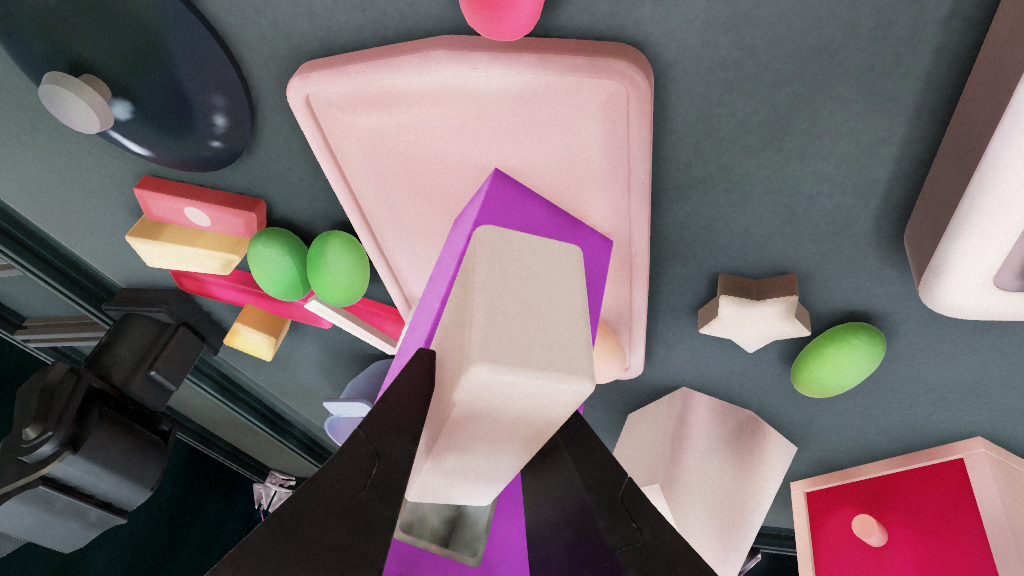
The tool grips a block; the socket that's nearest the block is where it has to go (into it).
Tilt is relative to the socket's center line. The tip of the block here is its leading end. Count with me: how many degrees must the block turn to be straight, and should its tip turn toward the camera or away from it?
6 degrees, toward the camera.
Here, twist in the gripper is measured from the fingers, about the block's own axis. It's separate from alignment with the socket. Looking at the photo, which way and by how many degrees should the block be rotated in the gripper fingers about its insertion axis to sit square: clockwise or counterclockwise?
clockwise, 4°
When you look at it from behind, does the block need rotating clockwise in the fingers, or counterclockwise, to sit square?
clockwise
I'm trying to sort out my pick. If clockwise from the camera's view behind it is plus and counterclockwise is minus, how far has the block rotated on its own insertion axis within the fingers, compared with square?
-4°
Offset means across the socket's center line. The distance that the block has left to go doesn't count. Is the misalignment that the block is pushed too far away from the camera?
No
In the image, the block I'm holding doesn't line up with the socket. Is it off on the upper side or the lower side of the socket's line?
upper
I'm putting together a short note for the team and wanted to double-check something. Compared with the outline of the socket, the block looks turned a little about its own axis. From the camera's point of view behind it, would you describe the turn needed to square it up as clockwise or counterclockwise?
Clockwise
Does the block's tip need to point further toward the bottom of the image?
No
